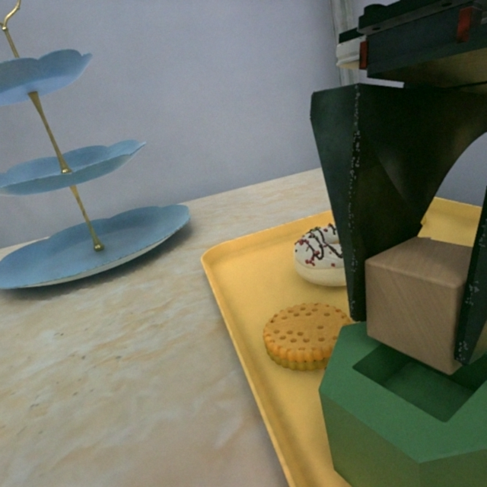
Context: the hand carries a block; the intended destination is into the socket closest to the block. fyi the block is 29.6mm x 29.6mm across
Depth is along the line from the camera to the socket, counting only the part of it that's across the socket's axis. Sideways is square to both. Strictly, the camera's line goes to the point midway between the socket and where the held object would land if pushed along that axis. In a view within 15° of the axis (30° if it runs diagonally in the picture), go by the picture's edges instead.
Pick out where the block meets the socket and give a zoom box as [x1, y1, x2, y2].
[187, 187, 487, 487]
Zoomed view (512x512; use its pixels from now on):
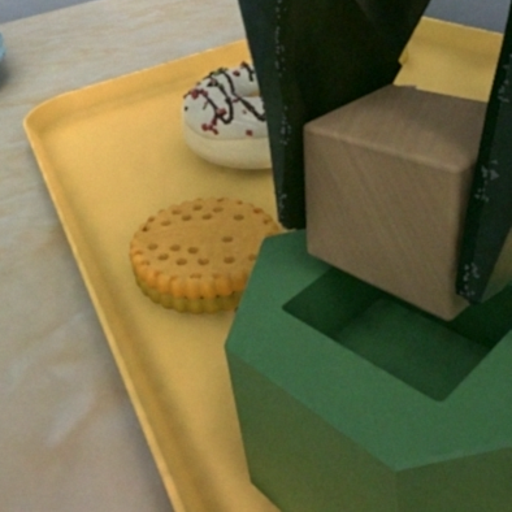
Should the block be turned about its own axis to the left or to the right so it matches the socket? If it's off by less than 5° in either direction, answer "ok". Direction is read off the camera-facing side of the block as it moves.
ok
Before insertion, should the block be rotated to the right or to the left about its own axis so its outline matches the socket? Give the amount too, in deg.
1° left
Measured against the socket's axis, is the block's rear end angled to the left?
no
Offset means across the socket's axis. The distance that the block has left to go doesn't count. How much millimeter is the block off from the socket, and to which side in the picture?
2.5 mm to the right
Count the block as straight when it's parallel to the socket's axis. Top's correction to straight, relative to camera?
3° toward the camera.
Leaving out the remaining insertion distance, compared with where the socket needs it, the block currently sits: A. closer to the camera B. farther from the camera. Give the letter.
B
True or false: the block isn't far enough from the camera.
False
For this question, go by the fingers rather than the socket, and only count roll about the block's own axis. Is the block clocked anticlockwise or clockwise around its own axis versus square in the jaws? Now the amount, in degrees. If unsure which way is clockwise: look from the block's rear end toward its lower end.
1° clockwise
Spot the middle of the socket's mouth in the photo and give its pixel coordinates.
(402, 303)
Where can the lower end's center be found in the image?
(414, 253)
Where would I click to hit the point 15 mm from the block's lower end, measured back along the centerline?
(416, 187)
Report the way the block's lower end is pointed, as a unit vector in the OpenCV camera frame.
[0.14, 0.94, 0.32]
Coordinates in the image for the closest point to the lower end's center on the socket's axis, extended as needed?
(402, 291)
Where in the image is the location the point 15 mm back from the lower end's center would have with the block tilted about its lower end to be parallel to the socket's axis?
(410, 189)
